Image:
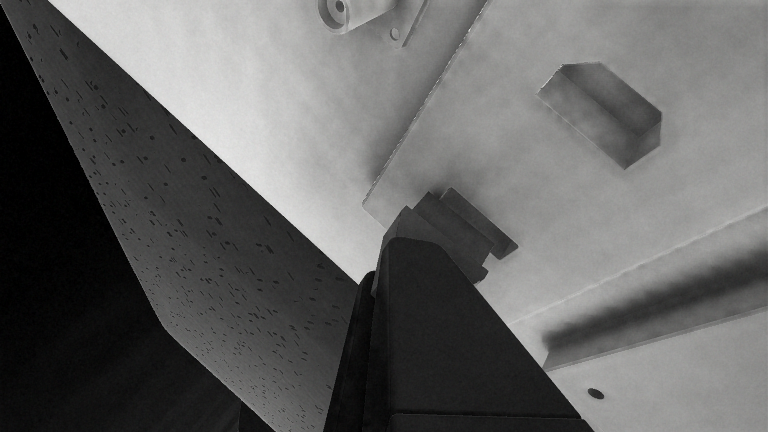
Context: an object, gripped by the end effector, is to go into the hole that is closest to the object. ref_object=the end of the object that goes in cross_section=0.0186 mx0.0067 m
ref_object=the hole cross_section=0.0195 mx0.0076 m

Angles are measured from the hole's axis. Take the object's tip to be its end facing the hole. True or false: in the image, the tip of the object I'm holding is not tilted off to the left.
False
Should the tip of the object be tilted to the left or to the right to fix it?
The tip should be tilted to the right.
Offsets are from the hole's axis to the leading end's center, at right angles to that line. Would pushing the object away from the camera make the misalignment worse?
Yes
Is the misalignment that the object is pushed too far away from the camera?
Yes
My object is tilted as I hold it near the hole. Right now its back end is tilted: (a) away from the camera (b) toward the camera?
b
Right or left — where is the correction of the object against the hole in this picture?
Right
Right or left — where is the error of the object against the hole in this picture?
Left
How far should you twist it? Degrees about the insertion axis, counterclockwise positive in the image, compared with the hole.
-3
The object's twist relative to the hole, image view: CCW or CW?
CCW
